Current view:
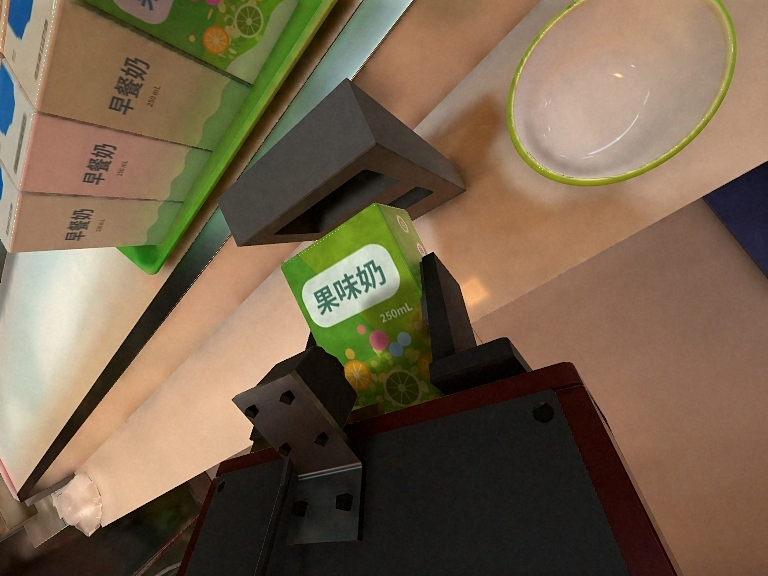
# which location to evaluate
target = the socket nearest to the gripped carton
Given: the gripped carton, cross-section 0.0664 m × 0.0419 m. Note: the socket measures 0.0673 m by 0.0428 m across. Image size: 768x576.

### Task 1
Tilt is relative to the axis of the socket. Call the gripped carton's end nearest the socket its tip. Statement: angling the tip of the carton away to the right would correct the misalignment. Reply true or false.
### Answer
true
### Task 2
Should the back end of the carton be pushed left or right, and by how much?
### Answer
Left, 2°
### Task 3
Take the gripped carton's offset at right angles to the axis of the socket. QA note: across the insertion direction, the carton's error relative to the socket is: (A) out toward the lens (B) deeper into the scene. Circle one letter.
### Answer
A
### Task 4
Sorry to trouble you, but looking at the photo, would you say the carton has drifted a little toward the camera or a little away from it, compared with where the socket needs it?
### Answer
toward
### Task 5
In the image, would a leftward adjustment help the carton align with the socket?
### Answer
No
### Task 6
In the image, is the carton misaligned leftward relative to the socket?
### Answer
Yes
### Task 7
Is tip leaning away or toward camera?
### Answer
away
